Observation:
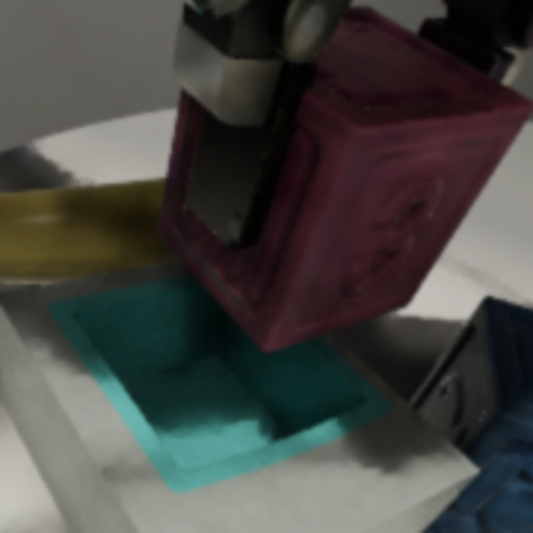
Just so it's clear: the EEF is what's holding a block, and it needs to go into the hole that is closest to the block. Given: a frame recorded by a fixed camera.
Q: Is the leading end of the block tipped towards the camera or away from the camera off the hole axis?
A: away
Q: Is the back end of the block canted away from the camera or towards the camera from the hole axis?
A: towards
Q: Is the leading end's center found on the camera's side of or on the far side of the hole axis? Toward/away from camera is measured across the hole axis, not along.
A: far side
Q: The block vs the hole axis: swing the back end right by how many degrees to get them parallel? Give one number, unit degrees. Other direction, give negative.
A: -1
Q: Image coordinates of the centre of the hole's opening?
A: (218, 357)
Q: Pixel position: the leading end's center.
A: (280, 271)
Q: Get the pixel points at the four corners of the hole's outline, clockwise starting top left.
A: (69, 311), (241, 276), (373, 405), (185, 475)
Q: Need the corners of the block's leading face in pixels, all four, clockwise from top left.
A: (154, 234), (293, 206), (408, 308), (263, 358)
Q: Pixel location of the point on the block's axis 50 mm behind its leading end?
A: (357, 73)
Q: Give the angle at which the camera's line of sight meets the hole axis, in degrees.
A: 52 degrees
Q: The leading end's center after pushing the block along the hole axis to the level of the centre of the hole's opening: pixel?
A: (270, 300)
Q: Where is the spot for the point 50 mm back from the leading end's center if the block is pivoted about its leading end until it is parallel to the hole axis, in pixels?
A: (355, 67)
